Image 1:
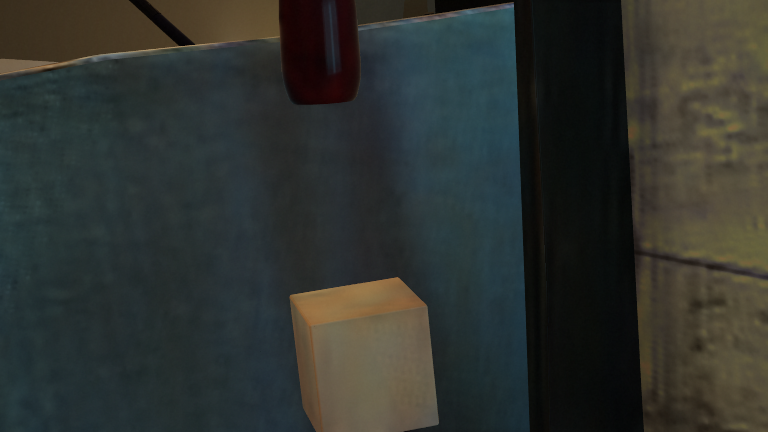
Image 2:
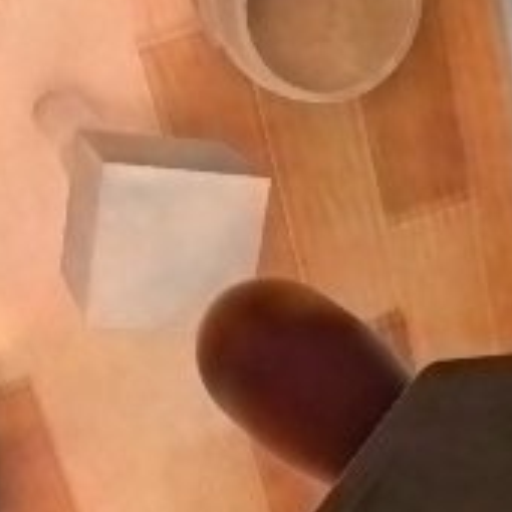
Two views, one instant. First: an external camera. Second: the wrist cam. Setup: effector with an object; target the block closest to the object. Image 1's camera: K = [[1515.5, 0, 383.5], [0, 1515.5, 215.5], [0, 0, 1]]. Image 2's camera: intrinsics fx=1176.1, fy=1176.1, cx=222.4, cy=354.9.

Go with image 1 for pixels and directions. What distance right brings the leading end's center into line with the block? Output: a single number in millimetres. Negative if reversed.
3

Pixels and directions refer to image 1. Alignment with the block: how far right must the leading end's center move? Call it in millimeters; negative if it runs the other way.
3

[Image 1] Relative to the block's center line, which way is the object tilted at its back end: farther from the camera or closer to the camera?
Farther

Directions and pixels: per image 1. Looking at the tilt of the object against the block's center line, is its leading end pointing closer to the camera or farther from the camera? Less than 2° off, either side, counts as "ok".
Closer

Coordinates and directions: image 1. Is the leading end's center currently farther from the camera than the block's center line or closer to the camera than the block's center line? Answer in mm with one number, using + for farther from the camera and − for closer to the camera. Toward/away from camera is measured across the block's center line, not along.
2

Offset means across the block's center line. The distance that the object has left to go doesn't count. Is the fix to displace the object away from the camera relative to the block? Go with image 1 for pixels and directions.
No

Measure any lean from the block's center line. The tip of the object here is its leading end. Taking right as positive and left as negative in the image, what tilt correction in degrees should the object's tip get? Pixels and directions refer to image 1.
2.5°

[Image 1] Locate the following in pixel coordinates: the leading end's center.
[323, 101]

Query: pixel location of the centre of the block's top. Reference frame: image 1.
[356, 299]

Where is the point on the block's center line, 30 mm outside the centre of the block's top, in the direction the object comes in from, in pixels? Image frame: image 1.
[342, 178]

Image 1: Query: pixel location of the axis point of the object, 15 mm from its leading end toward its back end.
[319, 37]

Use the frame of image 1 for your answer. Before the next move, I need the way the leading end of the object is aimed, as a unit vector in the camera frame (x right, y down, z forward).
[0.06, 0.99, 0.16]

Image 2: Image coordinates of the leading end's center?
[252, 336]

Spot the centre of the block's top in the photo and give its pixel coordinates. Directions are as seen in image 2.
[178, 252]

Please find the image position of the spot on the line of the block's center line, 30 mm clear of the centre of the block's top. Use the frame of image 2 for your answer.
[226, 311]

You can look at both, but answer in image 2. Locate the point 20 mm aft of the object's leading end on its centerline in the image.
[314, 387]

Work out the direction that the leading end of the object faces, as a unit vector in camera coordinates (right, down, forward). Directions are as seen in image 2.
[-0.33, -0.30, 0.90]

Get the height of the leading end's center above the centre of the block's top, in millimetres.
48

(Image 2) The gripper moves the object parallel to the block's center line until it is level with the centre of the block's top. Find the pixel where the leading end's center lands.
[168, 234]

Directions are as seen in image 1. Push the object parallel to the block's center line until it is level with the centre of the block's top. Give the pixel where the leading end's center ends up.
[345, 297]

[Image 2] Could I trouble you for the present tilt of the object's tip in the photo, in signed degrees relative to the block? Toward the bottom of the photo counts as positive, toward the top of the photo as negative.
+3.3°

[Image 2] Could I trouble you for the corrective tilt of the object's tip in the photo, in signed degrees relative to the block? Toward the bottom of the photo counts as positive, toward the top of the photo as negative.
-3.3°
